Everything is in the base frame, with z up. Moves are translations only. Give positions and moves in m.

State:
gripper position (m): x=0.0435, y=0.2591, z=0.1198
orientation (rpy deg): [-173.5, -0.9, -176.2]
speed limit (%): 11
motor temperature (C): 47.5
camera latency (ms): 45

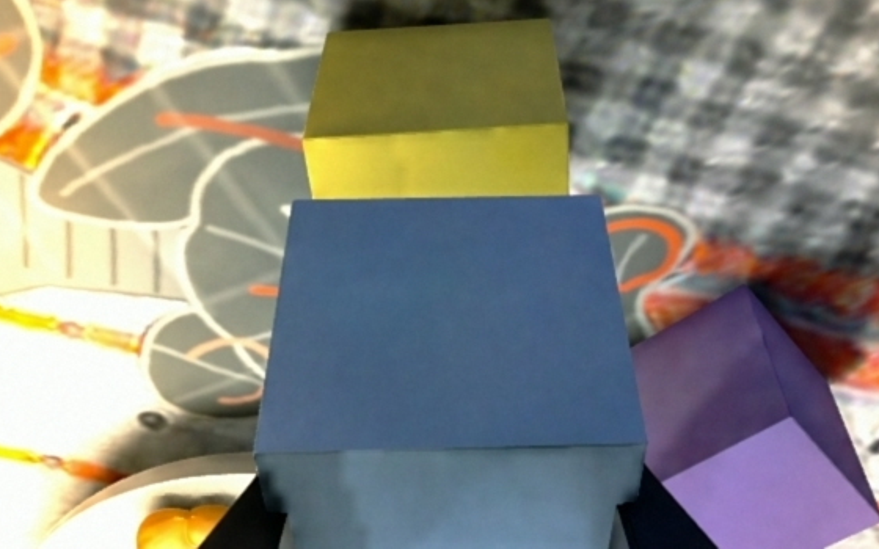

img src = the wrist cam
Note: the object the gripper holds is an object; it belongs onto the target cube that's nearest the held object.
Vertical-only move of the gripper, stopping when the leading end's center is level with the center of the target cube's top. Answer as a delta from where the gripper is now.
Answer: x=0.0000, y=0.0000, z=-0.0377
